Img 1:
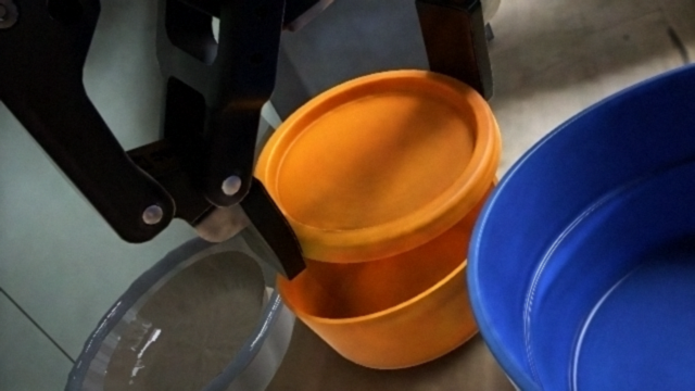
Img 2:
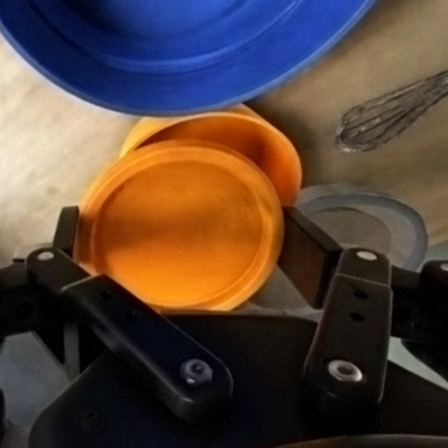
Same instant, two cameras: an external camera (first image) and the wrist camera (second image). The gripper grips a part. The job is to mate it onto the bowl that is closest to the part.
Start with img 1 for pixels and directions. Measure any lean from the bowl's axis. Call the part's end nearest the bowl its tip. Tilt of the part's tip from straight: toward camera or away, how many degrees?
Away, 15°

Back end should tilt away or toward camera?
away

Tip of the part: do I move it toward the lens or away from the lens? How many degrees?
Toward the lens, 15°

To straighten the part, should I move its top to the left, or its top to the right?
Top to the left

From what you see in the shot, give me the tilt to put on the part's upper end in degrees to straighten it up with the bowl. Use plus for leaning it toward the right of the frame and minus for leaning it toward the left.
-5°

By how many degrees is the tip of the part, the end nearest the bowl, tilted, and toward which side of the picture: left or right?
5° to the left

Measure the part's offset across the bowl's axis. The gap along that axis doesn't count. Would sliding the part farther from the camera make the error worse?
Yes

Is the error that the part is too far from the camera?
Yes

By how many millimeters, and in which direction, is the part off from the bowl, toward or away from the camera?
11.9 mm away from the camera

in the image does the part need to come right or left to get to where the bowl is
left

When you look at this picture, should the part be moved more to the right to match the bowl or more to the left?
left

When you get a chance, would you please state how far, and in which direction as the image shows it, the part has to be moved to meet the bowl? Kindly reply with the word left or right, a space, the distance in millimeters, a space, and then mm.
left 7.3 mm
